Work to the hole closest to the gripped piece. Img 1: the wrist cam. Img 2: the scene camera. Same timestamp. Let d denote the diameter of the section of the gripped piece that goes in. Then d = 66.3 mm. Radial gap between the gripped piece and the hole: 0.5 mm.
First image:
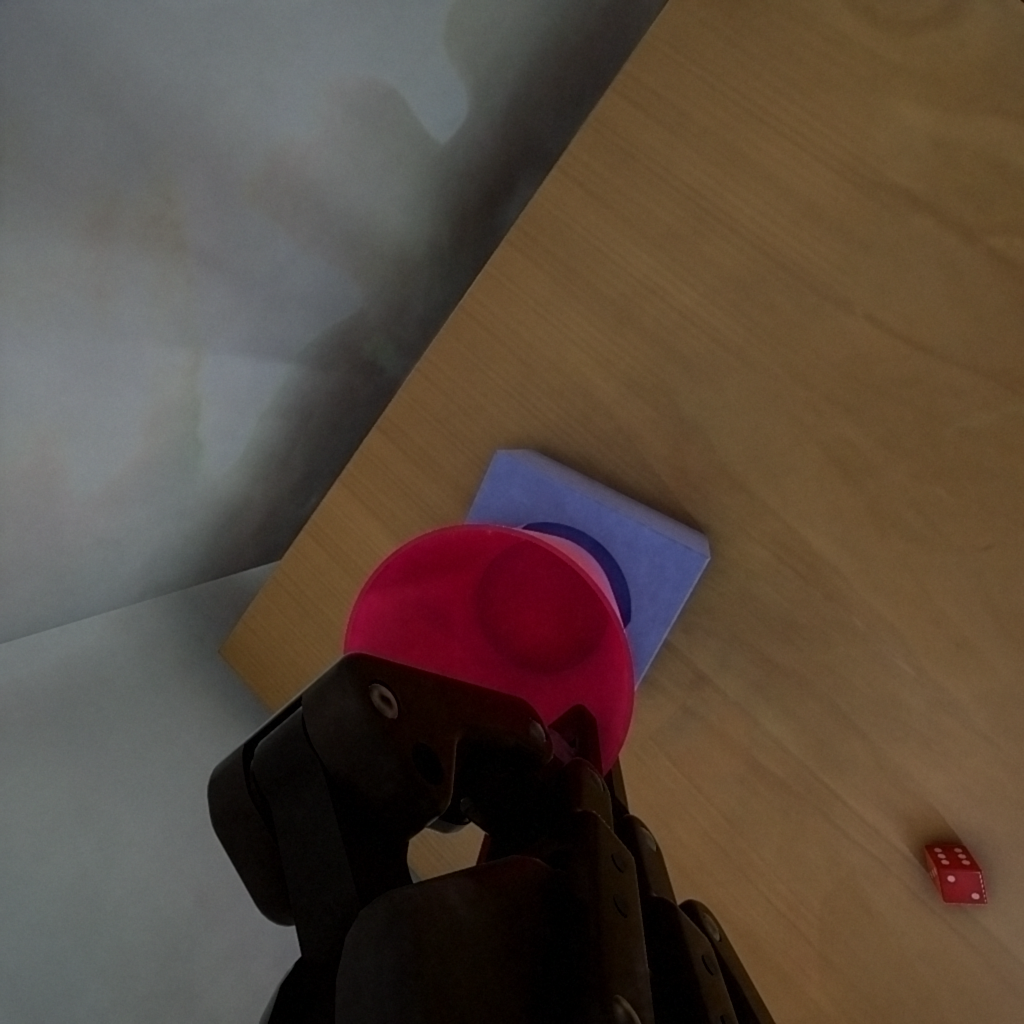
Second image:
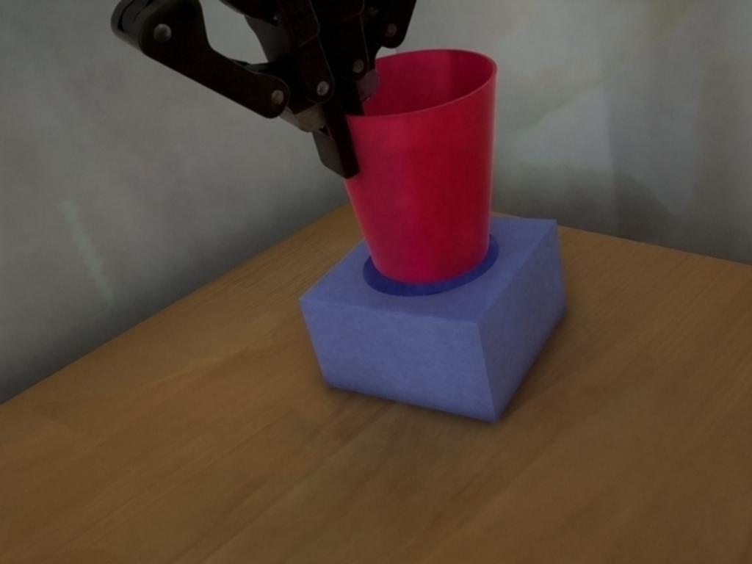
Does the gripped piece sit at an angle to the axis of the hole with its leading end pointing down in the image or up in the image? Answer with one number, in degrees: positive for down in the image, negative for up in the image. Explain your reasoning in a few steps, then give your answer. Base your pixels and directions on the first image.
Leading end at (542, 604)
50 mm back along its center line: (511, 638)
If it were straight, that would be at (501, 646)
The difference has a component of 9.0 px up in the image
At about 3.07 px/mm, that's 9.0 / 3.07 = 2.9 mm
Its tail end leans asin(2.9 / 50) = 3° that way, so its leading end points down in the image
Answer: 3
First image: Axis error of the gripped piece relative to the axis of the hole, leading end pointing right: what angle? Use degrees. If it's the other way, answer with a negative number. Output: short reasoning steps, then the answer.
Leading end at (542, 604)
50 mm back along its center line: (511, 638)
If it were straight, that would be at (501, 646)
The difference has a component of 9.3 px right
At about 3.03 px/mm, that's 9.3 / 3.03 = 3.1 mm
Its tail end leans asin(3.1 / 50) = 4° that way, so its leading end points left
Answer: -4
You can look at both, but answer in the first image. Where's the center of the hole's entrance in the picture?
(547, 604)
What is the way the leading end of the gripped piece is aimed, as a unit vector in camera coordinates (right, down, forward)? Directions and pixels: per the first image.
[0.25, -0.05, 0.97]
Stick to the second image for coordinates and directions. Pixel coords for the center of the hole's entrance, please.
(429, 258)
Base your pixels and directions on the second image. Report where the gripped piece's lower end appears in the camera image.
(430, 250)
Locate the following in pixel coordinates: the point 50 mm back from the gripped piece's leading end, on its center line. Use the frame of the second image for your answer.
(415, 155)
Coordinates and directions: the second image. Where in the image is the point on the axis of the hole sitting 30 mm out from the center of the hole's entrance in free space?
(418, 202)
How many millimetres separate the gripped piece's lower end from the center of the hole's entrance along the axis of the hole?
4.0 mm
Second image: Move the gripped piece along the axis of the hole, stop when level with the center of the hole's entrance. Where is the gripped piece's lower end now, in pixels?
(431, 257)
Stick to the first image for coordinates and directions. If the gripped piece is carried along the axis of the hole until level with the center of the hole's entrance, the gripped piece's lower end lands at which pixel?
(545, 601)
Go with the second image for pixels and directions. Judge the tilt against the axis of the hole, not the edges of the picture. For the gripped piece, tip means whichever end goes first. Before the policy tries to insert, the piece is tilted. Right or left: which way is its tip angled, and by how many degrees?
Left, 3 degrees
